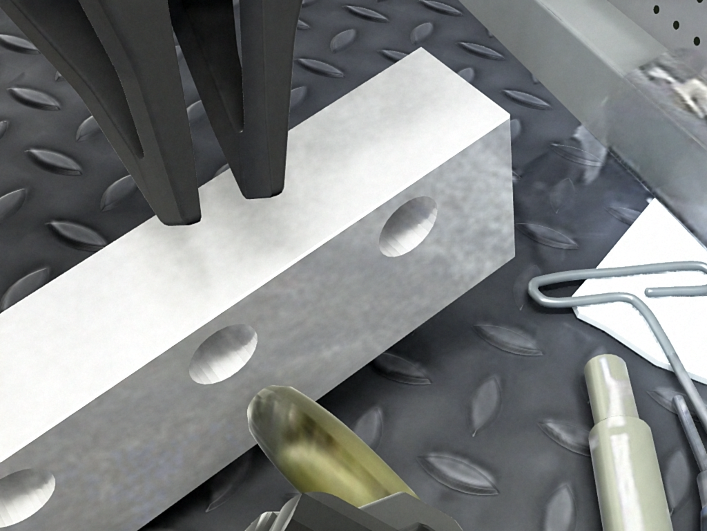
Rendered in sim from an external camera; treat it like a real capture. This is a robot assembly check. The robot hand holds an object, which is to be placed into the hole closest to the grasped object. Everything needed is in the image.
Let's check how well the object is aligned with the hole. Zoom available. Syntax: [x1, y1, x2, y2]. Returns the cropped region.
[110, 261, 380, 531]
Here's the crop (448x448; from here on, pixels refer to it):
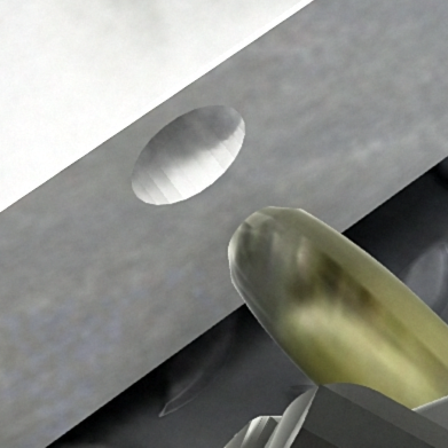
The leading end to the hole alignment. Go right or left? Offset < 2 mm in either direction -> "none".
none
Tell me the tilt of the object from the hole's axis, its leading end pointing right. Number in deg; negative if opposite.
-8
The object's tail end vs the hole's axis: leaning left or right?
right
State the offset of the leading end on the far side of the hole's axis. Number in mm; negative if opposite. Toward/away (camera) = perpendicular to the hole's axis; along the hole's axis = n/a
+4.7
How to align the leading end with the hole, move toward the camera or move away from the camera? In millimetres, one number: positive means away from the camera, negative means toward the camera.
-4.7
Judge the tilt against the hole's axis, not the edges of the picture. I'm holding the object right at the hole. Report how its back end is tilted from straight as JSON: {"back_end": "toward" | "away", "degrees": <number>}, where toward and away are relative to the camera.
{"back_end": "away", "degrees": 3}
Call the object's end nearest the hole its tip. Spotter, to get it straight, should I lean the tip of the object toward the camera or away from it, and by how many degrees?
Away from the camera, 3°
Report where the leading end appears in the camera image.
(254, 233)
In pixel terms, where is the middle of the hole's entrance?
(189, 155)
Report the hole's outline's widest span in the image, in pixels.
132 px
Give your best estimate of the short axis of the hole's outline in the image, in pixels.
74 px
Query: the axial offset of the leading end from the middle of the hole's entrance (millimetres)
15.0 mm
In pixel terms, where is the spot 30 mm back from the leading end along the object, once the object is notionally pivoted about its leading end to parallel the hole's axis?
(369, 381)
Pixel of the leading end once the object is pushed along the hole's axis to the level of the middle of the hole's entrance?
(202, 167)
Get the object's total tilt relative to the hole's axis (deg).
8 deg
